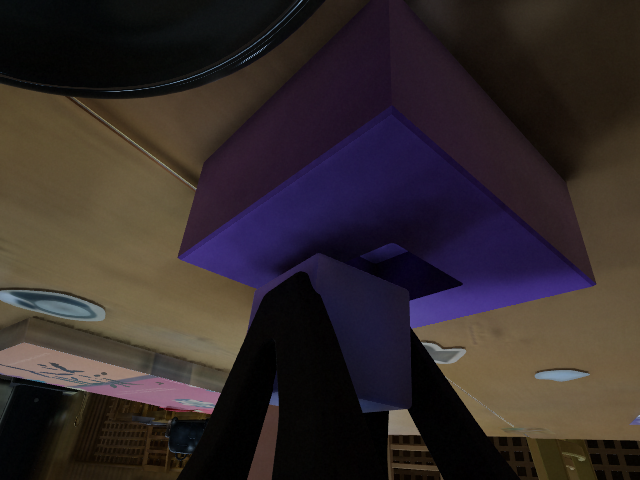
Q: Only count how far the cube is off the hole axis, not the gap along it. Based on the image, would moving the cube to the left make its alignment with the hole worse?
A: Yes
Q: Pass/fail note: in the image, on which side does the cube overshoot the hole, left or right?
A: Left
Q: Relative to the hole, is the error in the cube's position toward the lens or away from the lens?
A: Toward the lens
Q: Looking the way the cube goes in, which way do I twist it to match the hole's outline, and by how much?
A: Clockwise, 6°
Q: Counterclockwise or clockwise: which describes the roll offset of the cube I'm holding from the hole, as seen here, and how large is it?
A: Counterclockwise, 6°.
